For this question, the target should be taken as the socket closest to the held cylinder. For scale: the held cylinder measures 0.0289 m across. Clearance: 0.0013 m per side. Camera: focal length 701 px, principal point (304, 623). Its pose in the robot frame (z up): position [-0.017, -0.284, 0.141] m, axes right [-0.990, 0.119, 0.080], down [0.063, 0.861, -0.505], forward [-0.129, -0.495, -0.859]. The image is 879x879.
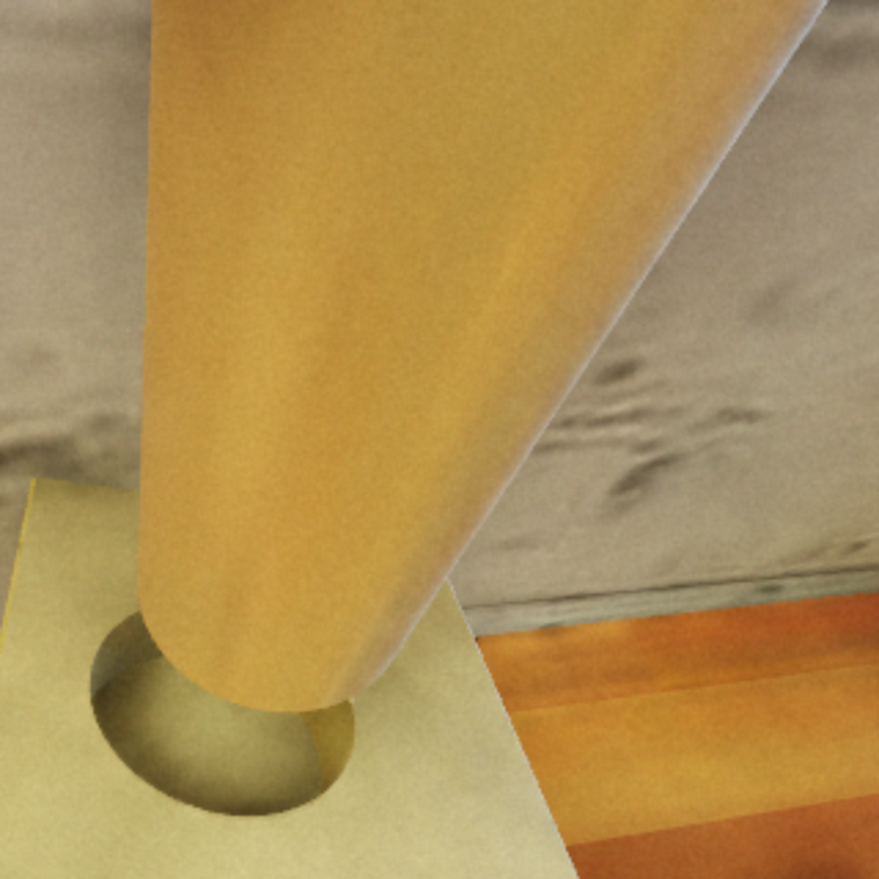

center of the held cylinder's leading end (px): (276, 588)
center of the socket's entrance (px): (229, 694)
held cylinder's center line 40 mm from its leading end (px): (395, 212)
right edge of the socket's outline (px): (353, 747)
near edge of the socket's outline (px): (182, 802)
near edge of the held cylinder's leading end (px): (229, 702)
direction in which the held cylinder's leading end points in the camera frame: [-0.21, 0.52, 0.83]
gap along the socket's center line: 14.4 mm
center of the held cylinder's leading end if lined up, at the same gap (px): (267, 607)
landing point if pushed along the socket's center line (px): (238, 675)
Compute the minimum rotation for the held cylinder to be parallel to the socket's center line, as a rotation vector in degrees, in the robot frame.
[13, -10, 2]
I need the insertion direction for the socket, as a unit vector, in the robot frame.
[0.30, 0.23, -0.93]
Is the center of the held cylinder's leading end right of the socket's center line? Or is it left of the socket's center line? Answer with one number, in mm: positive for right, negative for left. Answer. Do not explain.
0.1
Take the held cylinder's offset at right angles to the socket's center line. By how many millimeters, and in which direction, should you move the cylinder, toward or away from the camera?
3.4 mm toward the camera
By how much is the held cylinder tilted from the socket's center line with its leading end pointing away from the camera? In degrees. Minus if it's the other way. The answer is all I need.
16
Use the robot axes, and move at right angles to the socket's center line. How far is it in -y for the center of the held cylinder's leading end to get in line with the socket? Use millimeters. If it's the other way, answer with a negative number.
-2.9
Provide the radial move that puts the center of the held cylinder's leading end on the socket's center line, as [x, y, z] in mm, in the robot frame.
[1.3, 2.9, 1.1]
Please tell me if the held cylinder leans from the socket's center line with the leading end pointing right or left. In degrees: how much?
right, 4°
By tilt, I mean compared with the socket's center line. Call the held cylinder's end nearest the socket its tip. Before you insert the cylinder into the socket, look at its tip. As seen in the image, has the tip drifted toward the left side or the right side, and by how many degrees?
The right side, 4 degrees
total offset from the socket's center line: 3.4 mm
